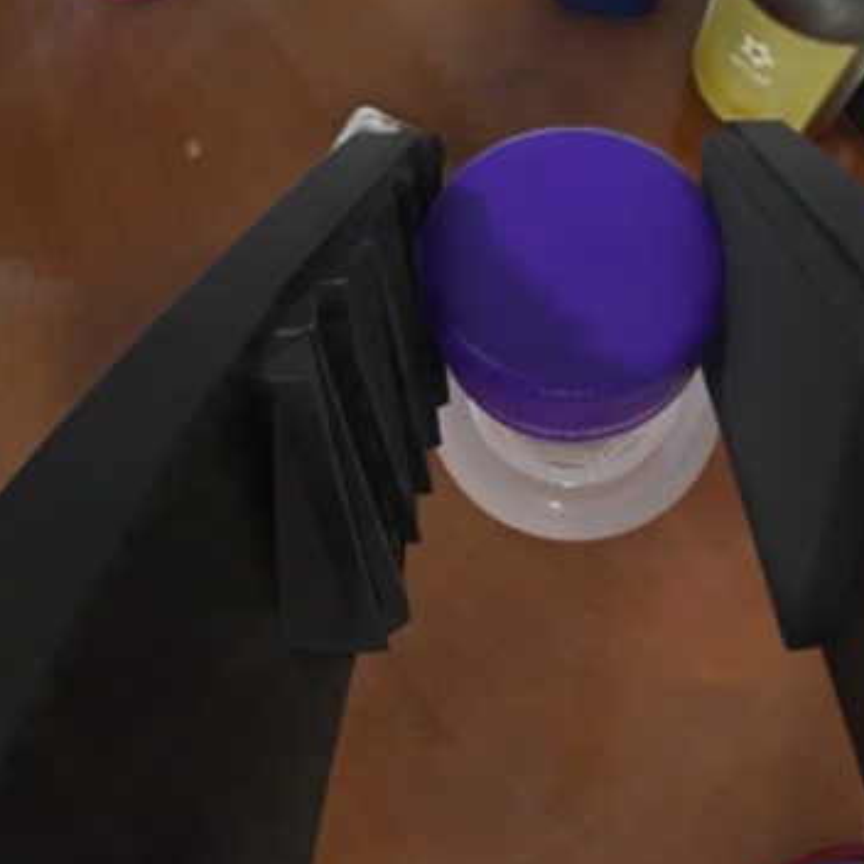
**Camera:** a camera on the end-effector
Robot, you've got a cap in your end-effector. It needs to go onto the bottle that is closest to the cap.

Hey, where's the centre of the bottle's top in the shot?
(570, 366)
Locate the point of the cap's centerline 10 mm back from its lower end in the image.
(572, 275)
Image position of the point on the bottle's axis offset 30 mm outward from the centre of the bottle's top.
(566, 330)
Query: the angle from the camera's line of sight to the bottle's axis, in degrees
5
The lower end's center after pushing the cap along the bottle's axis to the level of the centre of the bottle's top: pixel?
(573, 323)
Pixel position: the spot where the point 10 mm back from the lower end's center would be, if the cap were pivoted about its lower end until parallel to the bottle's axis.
(572, 301)
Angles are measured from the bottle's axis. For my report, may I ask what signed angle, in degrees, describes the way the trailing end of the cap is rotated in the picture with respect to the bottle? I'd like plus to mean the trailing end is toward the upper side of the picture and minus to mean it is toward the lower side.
+16°
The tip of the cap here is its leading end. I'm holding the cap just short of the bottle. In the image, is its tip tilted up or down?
Down
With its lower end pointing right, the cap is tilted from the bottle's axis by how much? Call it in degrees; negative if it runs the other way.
0
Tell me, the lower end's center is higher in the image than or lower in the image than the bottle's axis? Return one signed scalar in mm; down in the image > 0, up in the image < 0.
-5.1
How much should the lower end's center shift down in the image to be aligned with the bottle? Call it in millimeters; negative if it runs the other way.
5.1
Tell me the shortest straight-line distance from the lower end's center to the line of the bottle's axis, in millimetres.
5.1
